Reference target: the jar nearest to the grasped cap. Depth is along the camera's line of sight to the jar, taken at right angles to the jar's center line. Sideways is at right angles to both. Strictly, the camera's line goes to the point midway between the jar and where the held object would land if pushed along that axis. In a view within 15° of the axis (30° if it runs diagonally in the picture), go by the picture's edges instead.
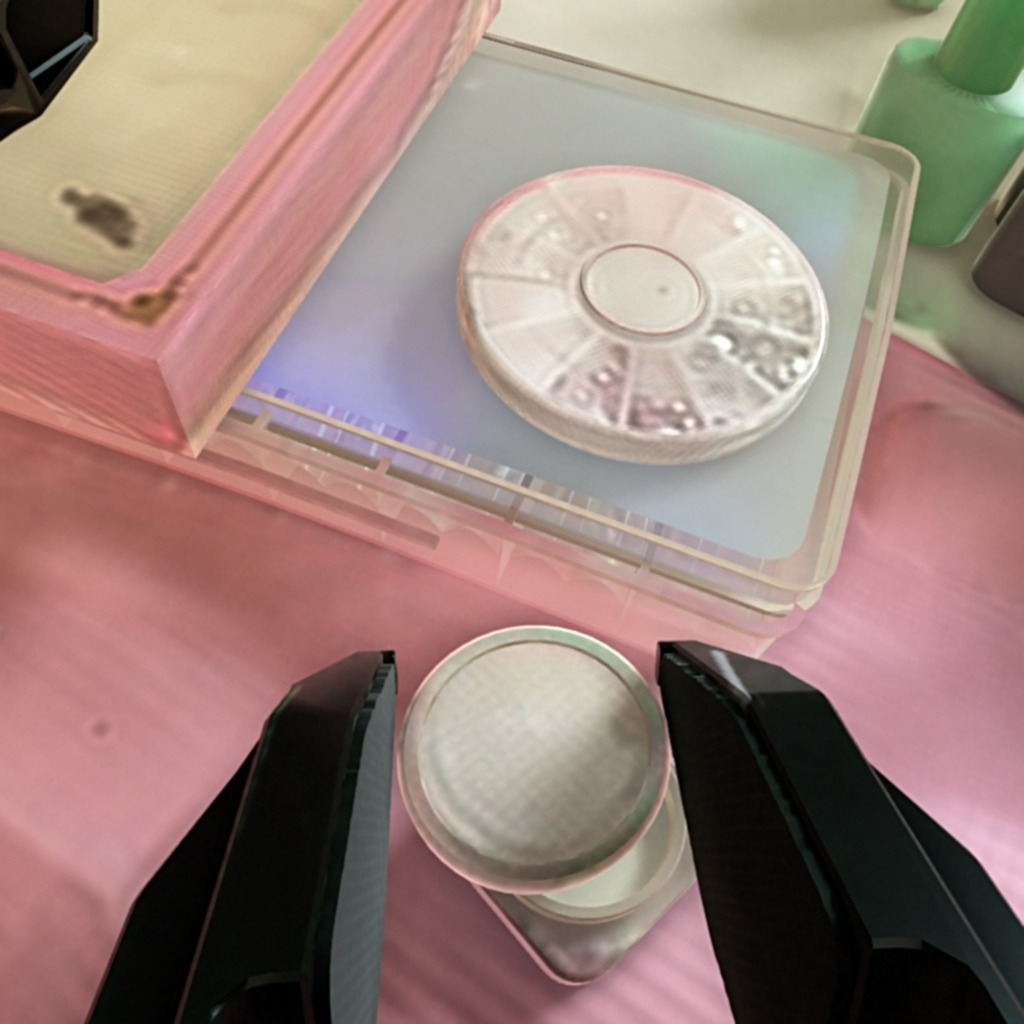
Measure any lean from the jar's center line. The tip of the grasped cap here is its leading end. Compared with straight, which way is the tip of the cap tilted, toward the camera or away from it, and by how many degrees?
Away from the camera, 2°
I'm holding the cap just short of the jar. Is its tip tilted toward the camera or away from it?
Away from the camera.
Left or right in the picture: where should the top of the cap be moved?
Right
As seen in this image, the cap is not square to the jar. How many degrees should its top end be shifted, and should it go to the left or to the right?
2 degrees, to the right
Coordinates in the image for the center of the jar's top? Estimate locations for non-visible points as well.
(587,812)
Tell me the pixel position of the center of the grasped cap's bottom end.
(532,760)
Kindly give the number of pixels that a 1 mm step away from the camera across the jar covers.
7.8
